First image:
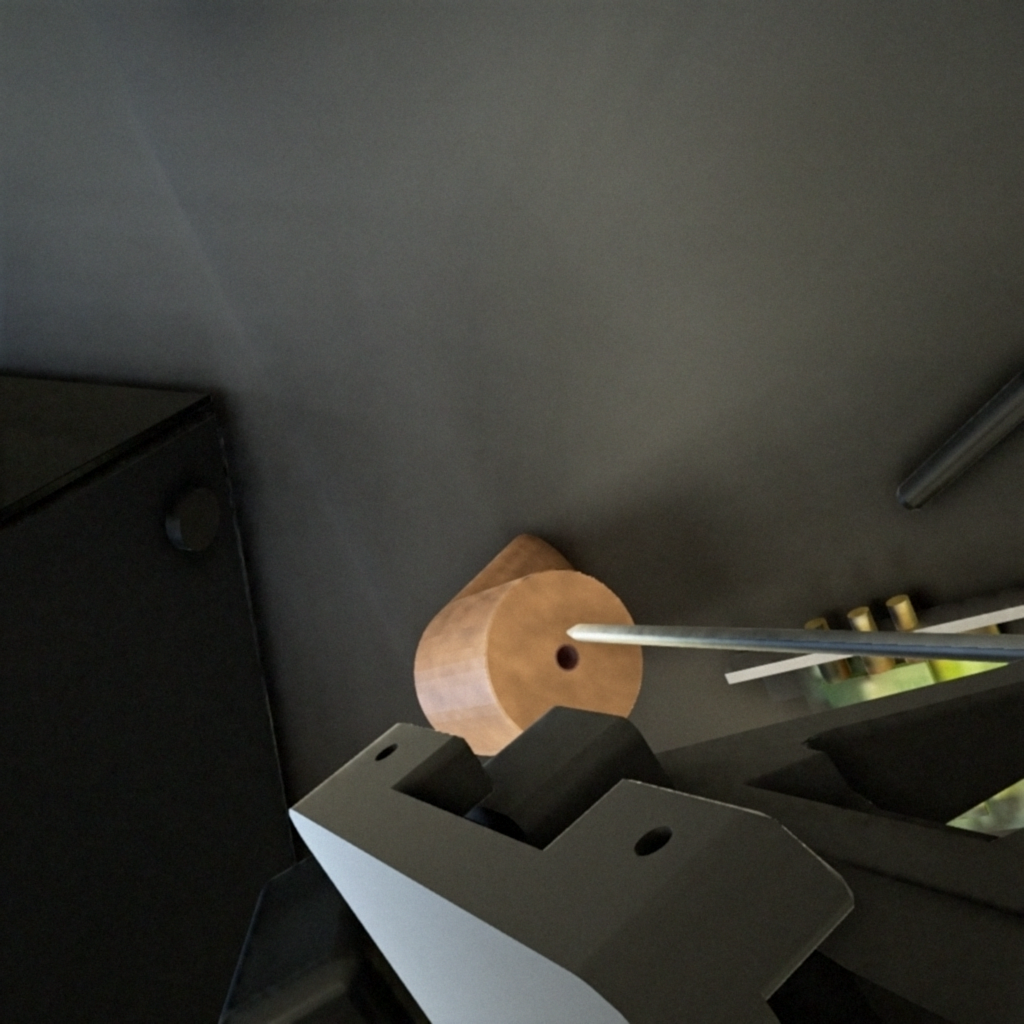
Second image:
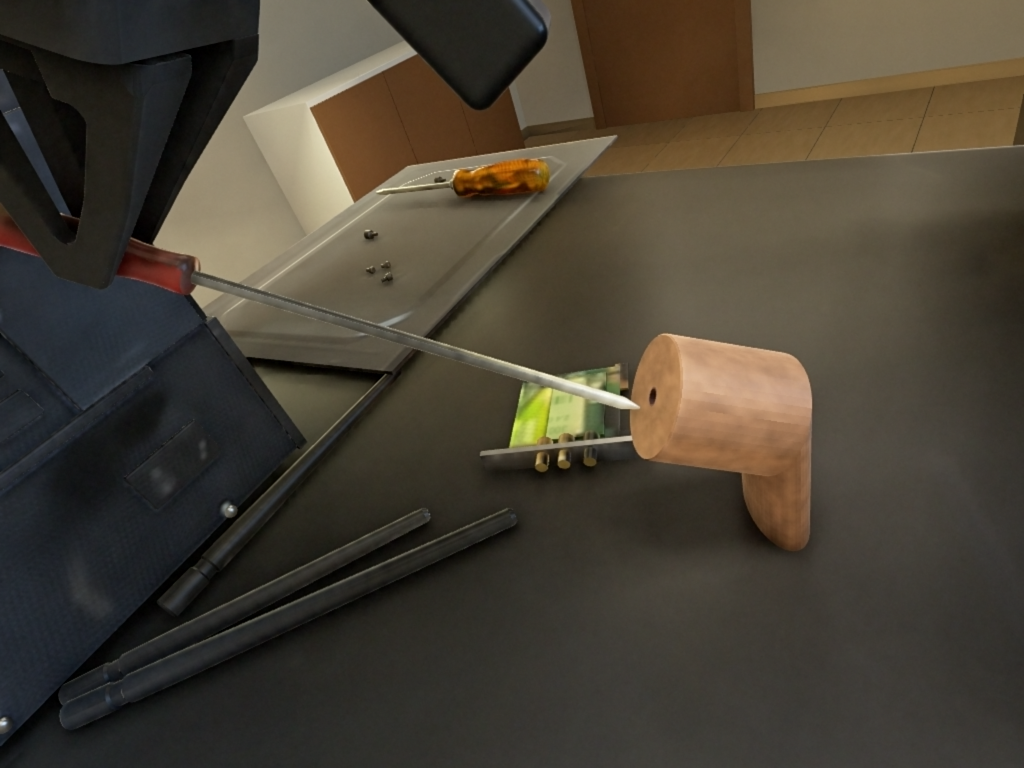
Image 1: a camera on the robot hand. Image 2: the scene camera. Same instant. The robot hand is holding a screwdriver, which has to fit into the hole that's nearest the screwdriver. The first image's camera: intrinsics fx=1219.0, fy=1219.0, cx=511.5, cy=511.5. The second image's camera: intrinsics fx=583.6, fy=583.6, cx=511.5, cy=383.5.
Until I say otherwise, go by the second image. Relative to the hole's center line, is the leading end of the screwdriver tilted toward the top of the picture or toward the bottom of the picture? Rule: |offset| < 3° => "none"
Down

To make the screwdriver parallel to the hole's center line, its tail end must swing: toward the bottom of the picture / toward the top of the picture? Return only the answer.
Down
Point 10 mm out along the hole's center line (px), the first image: (588, 653)
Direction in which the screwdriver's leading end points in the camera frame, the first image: [-0.43, 0.07, 0.90]

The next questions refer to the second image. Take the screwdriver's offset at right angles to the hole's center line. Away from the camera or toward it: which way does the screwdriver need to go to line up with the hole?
away

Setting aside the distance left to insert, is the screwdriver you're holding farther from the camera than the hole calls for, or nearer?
Nearer
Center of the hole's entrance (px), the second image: (652, 396)
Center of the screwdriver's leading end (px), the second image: (639, 407)
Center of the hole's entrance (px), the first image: (567, 657)
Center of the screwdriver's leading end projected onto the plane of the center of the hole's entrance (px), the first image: (556, 635)
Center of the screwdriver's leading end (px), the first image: (568, 632)
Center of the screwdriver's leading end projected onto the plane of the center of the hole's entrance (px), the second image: (655, 410)
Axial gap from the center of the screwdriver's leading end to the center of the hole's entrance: 5.6 mm

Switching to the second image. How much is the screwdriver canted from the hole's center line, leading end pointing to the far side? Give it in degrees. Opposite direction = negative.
-1
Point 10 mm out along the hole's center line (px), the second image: (624, 392)

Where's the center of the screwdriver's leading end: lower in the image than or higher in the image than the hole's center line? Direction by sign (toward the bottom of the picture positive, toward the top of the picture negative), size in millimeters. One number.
4.4
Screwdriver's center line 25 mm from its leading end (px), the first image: (622, 634)
